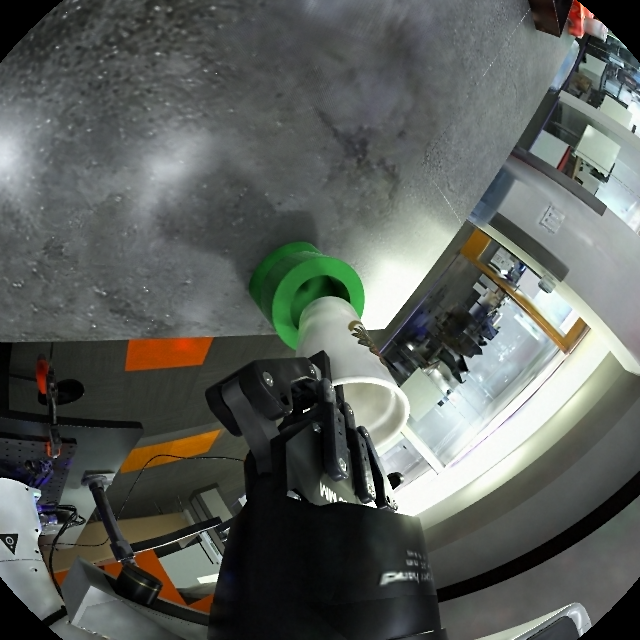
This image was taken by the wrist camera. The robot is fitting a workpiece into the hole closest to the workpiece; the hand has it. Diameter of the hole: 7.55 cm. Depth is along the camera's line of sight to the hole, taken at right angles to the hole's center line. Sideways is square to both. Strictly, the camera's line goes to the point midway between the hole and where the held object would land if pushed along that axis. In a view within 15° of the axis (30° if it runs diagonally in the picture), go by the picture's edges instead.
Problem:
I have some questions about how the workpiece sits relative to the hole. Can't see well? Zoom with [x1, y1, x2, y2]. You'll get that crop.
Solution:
[220, 180, 470, 430]
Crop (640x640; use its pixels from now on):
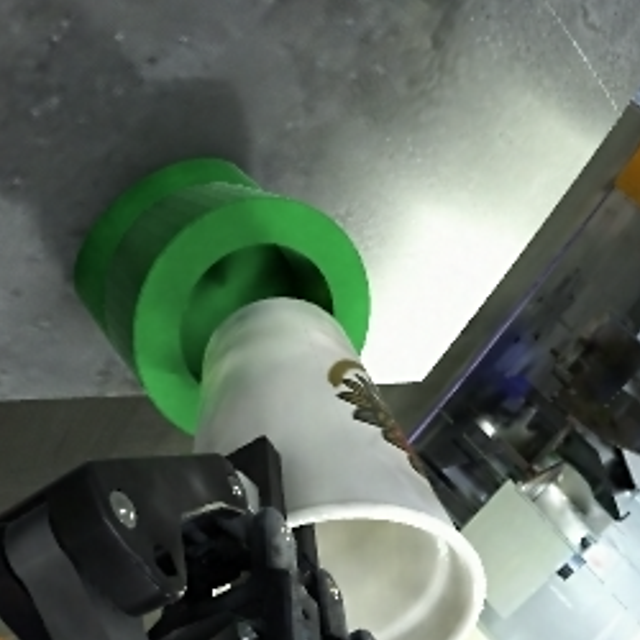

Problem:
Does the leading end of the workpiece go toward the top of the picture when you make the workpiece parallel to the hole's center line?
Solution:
no

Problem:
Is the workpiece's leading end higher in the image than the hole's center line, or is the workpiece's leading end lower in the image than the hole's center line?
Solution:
lower

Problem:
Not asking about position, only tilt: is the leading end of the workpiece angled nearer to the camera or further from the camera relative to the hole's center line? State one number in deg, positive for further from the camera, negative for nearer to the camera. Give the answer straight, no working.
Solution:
+8

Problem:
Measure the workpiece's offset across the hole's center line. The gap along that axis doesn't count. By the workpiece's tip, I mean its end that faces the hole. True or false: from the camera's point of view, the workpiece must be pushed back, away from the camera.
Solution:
False

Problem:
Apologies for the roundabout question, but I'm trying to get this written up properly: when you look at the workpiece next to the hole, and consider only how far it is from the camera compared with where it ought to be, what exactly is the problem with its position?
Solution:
It's too far from the camera
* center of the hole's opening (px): (260,326)
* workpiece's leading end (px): (277,362)
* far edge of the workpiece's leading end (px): (326,402)
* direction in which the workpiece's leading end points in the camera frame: [-0.08, -0.50, 0.86]
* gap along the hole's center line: 12.1 mm
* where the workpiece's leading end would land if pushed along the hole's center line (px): (266,354)
